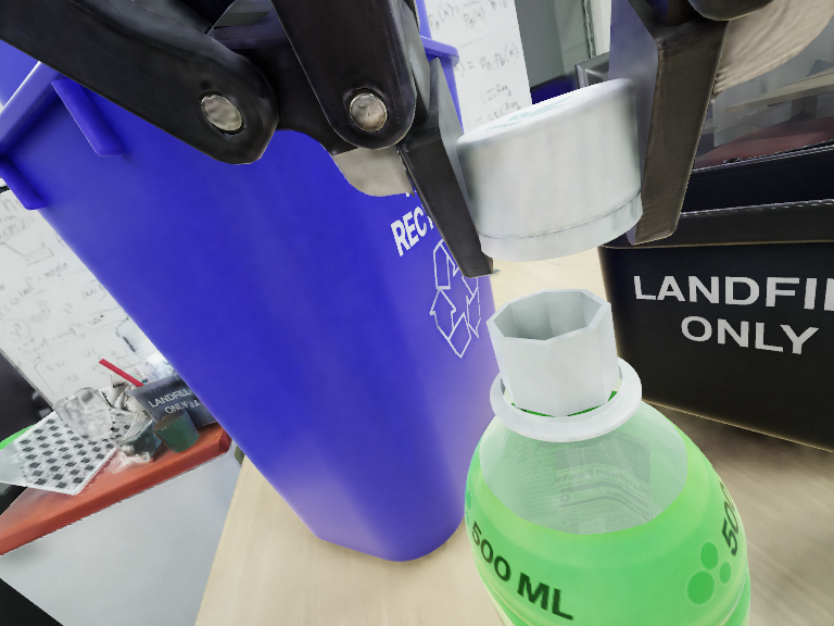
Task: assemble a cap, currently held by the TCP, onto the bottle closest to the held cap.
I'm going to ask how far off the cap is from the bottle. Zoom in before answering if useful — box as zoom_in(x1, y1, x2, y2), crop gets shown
zoom_in(380, 20, 790, 430)
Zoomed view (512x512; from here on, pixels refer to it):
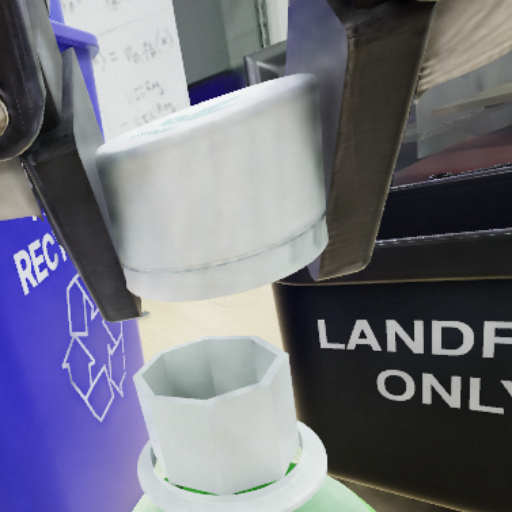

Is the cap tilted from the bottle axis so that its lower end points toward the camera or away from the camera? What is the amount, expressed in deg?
Away, 6.2 deg

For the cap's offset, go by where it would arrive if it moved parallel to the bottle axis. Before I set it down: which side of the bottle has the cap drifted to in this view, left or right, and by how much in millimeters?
Right, 5 millimeters

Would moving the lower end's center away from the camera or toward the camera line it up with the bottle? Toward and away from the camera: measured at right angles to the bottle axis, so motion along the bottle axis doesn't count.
Toward

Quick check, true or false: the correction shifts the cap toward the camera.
True

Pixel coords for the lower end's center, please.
(218,257)

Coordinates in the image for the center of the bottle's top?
(205,365)

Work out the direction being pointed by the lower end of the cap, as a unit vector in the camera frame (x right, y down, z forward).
[0.34, 0.82, 0.46]

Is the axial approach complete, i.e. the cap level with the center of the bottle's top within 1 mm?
No

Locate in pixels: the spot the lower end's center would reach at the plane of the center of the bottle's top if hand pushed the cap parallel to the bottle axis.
(234,350)
